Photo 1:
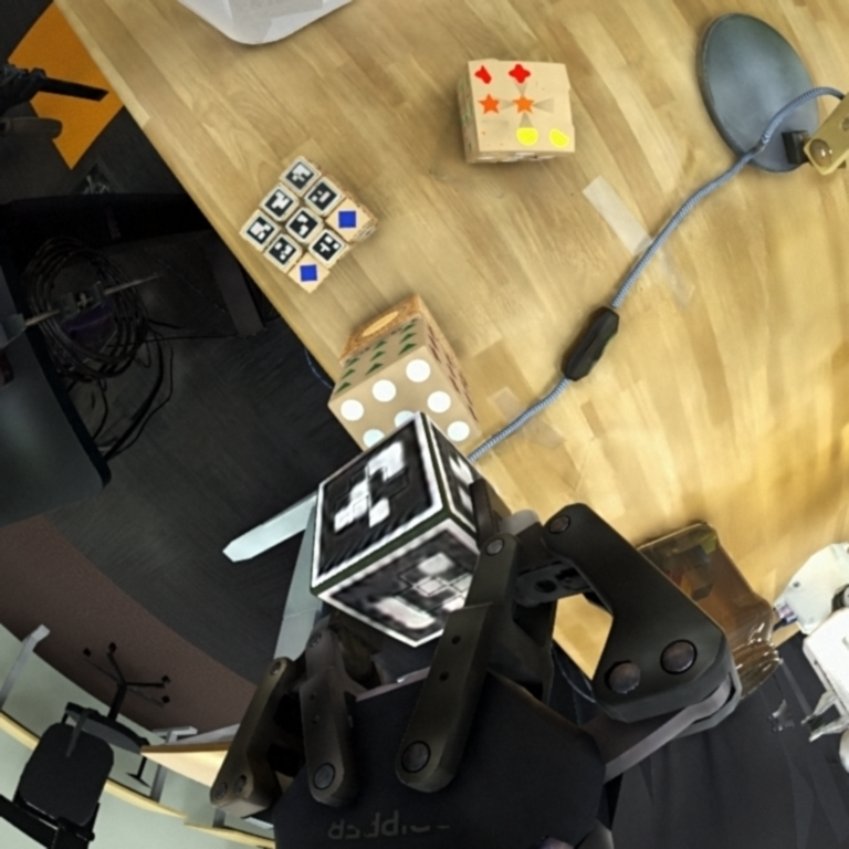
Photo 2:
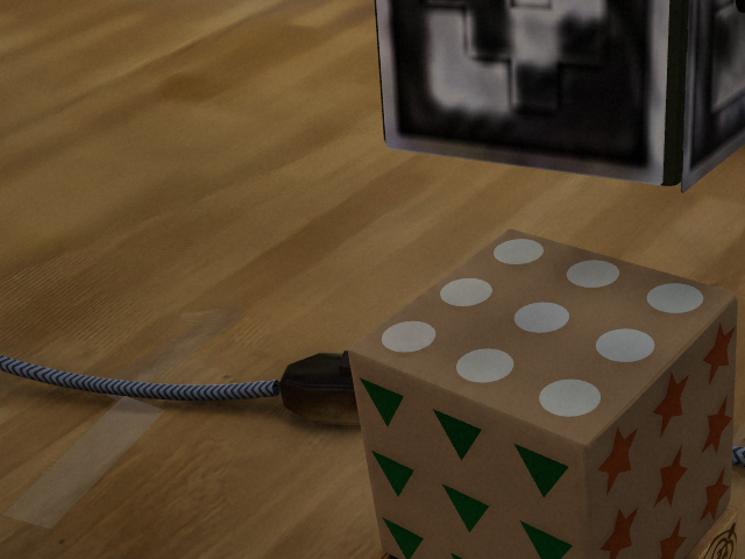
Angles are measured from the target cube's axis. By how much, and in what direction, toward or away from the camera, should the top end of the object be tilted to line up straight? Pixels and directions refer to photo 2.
7° toward the camera

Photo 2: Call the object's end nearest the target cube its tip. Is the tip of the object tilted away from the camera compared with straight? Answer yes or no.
no

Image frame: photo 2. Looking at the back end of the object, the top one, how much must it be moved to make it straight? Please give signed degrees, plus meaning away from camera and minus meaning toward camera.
-7°

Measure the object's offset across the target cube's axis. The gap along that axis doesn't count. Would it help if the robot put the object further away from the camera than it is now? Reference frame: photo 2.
No

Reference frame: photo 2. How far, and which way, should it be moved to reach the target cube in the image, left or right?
11 mm left

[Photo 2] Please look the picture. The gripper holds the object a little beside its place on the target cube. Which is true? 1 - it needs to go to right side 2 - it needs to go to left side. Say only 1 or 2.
2

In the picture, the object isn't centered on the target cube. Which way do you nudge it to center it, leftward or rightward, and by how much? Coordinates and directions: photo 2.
Leftward, 11 mm

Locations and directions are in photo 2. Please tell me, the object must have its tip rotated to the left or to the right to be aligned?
To the right.
